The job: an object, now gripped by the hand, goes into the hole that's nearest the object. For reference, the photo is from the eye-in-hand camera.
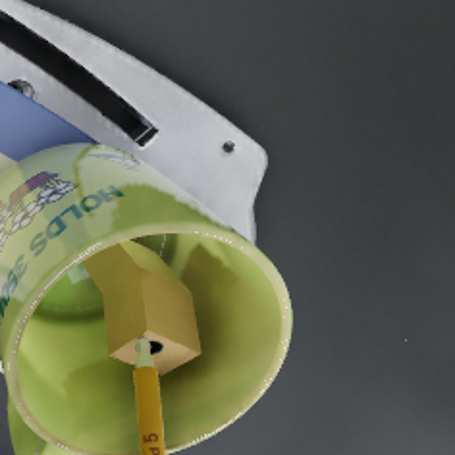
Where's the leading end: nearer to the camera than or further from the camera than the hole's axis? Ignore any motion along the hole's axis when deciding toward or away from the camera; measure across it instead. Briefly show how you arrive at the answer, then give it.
Leading end at x=142, y=340, hole at x=149, y=347
Gap along the axis ≈ 1.9 mm
Pushed straight in, it lands at x=141, y=336
Its miss has a component of 12.2 px nearer to the camera
Scale that way ≈ 1.58 px/mm
Offset = 12.2 / 1.58 = 7.7 mm
=> Nearer
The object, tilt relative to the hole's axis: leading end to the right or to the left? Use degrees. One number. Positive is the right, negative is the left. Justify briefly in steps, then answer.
Leading end at x=142, y=340
30 mm back along its center line: x=150, y=424
If it were straight, that would be at x=150, y=420
The difference has a component of 0.8 px to the left
At about 3.27 px/mm, that's 0.8 / 3.27 = 0.2 mm
Its tail end leans asin(0.2 / 30) = 0° that way
=> 0
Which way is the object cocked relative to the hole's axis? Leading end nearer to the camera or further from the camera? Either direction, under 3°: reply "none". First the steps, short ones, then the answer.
Leading end at x=142, y=340
30 mm back along its center line: x=150, y=424
If it were straight, that would be at x=150, y=420
The difference has a component of 3.9 px further from the camera
At about 1.33 px/mm, that's 3.9 / 1.33 = 2.9 mm
Its tail end leans asin(2.9 / 30) = 6° that way, so its leading end points nearer to the camera
=> Nearer
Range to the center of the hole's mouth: 19.7 cm
